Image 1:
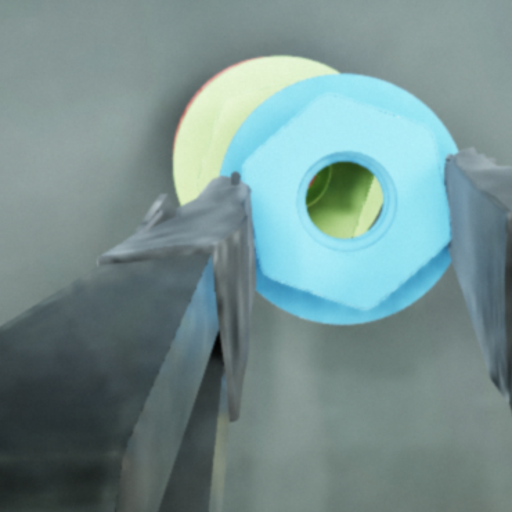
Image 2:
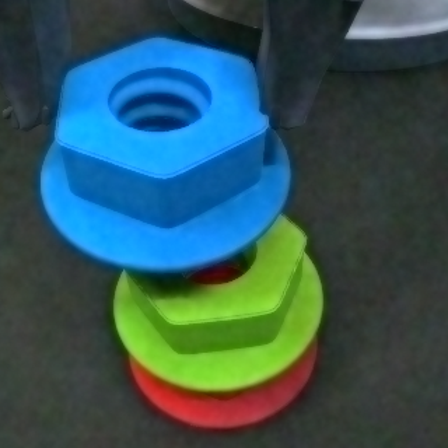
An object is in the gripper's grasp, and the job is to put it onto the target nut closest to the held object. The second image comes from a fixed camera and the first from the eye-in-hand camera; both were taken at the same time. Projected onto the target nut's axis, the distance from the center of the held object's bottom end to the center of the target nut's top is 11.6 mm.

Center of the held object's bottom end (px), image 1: [341, 199]
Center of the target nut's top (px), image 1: [288, 169]
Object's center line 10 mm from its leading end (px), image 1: [345, 200]
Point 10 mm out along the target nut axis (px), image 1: [294, 172]
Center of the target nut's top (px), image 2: [213, 248]
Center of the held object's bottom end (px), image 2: [164, 171]
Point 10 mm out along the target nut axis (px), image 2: [209, 200]
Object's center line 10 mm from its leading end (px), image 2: [161, 116]
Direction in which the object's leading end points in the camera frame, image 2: [0.04, 0.68, 0.73]
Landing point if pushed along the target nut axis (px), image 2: [174, 228]
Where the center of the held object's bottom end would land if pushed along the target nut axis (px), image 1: [331, 193]
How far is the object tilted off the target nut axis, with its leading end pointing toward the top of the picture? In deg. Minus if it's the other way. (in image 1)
-3
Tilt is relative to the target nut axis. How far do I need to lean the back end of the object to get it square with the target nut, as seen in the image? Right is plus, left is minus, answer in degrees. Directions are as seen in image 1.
5°
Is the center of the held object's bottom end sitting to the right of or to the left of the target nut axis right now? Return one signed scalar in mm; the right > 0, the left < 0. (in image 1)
6.3
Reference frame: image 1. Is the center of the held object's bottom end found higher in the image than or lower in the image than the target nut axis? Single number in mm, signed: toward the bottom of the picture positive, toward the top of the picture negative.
3.6
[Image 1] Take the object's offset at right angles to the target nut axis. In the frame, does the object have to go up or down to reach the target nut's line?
It has to go up in the frame.
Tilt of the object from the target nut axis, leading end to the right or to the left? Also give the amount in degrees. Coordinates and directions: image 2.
4° left
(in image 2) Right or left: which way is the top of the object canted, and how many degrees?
Right, 4 degrees
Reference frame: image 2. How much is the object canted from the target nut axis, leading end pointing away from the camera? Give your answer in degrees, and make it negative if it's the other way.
4
